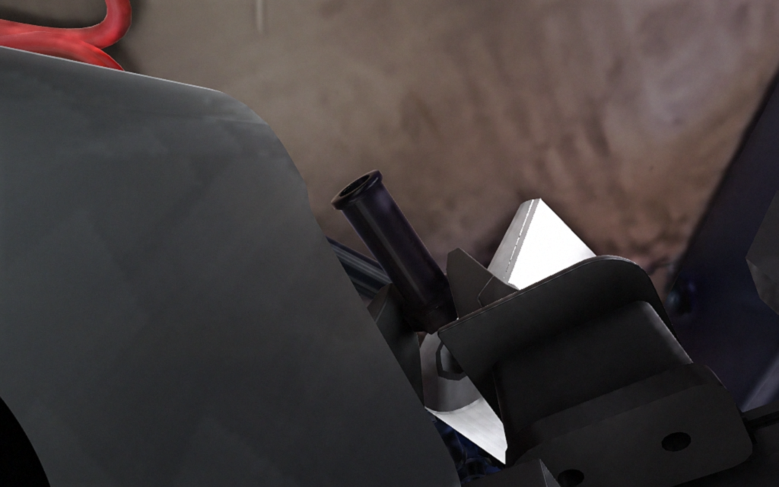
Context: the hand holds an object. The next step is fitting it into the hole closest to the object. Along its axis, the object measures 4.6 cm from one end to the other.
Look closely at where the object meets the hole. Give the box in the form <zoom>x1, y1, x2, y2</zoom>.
<zoom>240, 130, 530, 420</zoom>
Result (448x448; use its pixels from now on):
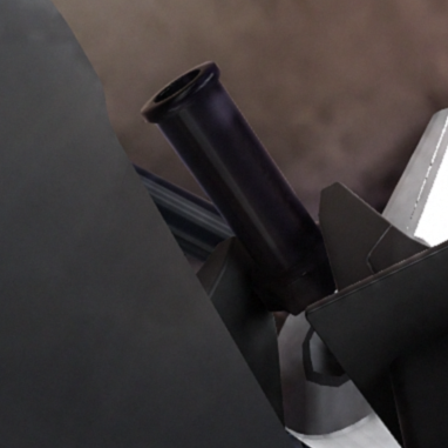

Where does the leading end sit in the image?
(312, 282)

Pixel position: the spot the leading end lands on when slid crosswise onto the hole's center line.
(314, 299)

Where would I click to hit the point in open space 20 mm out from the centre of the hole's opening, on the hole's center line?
(275, 268)

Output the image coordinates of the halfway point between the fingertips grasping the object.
(285, 236)

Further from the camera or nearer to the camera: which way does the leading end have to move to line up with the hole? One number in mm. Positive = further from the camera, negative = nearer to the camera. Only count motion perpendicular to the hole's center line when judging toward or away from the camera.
-4.4

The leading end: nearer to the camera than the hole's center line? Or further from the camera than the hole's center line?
further

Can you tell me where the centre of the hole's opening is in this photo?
(349, 327)

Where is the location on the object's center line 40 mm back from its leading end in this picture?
(196, 113)

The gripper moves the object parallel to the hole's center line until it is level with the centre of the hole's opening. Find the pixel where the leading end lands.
(346, 309)

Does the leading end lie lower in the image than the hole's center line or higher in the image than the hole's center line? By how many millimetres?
higher, 2.4 mm

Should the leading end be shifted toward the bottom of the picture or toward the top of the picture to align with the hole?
down

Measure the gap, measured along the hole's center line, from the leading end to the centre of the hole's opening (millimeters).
9.8 mm
